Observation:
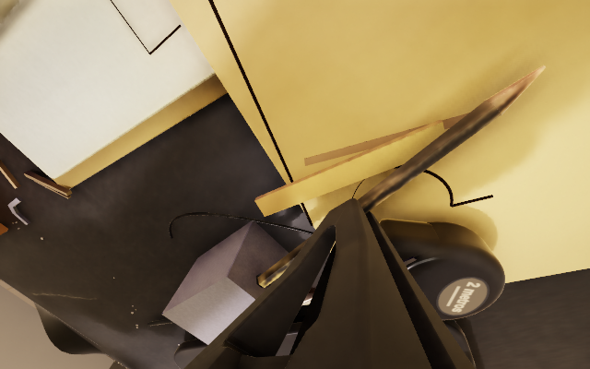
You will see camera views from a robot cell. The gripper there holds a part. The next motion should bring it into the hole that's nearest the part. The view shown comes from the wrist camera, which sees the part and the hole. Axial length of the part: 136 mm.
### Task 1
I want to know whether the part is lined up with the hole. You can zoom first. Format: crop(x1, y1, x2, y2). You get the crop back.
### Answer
crop(220, 230, 320, 330)
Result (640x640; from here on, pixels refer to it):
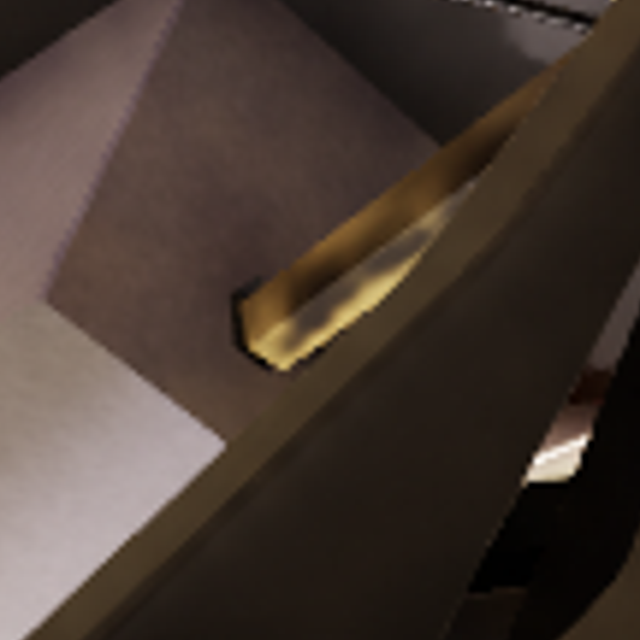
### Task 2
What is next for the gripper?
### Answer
Swing the part's tail end 7 degrees toward the bottom of the picture and 3 degrees to the far side, pivoting on its leading end. Move the part 0.7 mm toward the top of the picture and 0.8 mm to the far side. Then push it straight in.
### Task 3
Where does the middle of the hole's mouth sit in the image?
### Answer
(263, 323)
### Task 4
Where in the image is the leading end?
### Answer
(274, 327)
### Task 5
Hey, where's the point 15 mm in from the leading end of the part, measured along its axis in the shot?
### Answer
(388, 242)
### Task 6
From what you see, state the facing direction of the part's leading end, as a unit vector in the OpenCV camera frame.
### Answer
[-0.65, 0.62, 0.44]
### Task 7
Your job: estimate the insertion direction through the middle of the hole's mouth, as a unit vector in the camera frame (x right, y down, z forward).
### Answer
[-0.74, 0.52, 0.43]
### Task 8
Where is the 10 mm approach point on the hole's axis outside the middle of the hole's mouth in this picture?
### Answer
(348, 280)
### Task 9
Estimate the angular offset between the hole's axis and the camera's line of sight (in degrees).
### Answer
47
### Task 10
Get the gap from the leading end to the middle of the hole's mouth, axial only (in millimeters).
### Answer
1.6
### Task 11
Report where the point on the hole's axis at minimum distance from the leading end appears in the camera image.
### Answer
(277, 316)
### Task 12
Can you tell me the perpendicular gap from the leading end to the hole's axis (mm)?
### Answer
1.0
